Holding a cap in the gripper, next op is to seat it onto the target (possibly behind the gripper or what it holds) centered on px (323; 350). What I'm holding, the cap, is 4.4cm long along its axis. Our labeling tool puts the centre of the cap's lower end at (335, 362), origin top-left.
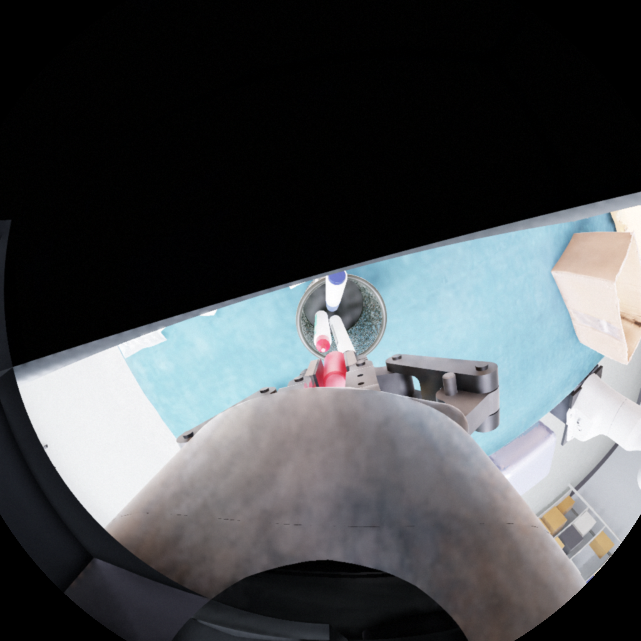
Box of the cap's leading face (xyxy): [323, 350, 347, 373]
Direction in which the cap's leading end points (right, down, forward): [0.06, -0.12, 0.99]
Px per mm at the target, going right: 1.2
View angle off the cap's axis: 16°
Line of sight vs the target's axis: 20°
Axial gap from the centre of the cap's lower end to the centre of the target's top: 27.6 mm
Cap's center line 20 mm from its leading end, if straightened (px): (338, 373)
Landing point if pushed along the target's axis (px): (332, 349)

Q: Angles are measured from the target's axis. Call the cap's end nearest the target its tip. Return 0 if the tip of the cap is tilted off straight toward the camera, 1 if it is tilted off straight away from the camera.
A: 1

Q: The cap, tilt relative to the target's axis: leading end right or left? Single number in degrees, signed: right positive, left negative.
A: 5
